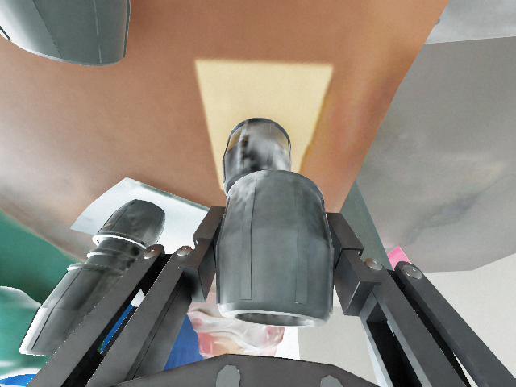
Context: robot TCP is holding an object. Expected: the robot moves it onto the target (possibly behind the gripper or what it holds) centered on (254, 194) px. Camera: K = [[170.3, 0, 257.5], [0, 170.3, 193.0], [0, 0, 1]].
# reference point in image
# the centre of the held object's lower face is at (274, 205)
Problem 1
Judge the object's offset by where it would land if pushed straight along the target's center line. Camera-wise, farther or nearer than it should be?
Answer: Nearer
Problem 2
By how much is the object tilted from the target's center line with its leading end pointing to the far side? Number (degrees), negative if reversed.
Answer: 0
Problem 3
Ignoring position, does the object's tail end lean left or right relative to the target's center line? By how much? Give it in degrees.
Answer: 1° left
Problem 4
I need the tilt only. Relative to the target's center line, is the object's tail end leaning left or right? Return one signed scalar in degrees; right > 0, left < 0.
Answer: -1
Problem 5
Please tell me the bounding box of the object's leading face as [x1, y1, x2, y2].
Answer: [227, 169, 323, 230]
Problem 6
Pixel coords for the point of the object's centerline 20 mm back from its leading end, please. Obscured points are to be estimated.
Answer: (273, 243)
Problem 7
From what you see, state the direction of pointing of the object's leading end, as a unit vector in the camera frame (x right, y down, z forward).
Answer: [0.07, -0.73, 0.68]
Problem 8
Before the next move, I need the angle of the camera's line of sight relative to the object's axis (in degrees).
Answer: 51
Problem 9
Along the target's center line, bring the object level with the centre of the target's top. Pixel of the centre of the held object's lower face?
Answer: (274, 189)
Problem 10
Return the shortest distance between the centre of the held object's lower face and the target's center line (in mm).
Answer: 11.5
